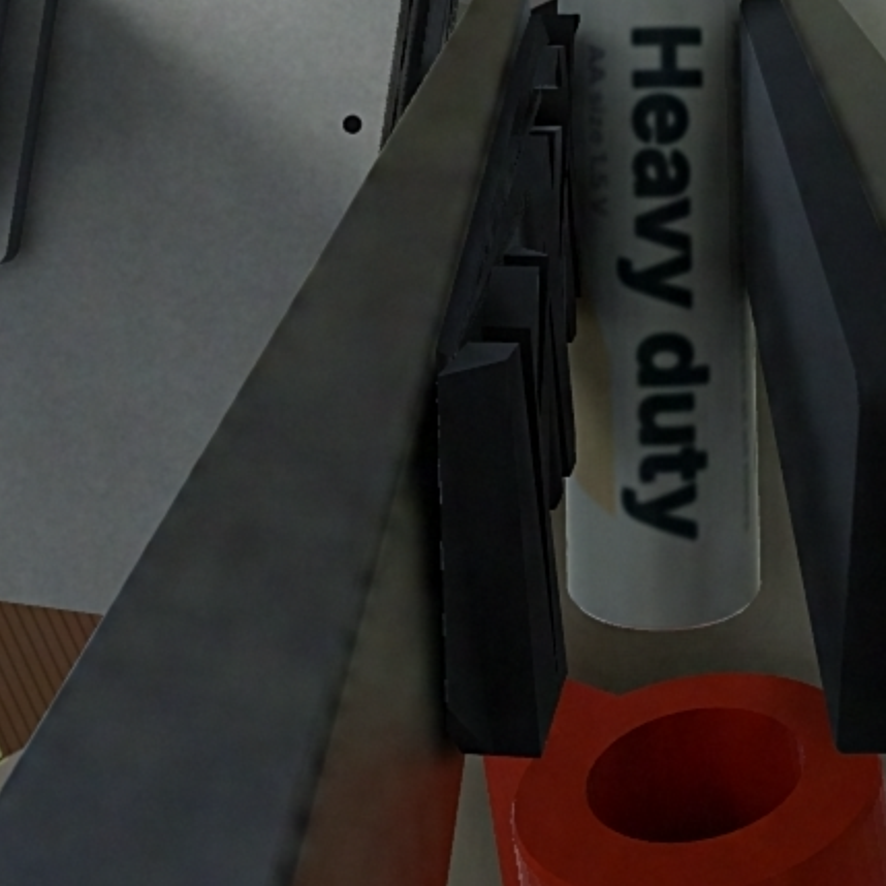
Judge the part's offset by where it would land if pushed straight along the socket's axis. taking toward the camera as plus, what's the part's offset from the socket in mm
-2.7 mm

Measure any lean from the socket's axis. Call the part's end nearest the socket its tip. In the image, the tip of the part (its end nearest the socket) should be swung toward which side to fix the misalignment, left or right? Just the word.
right
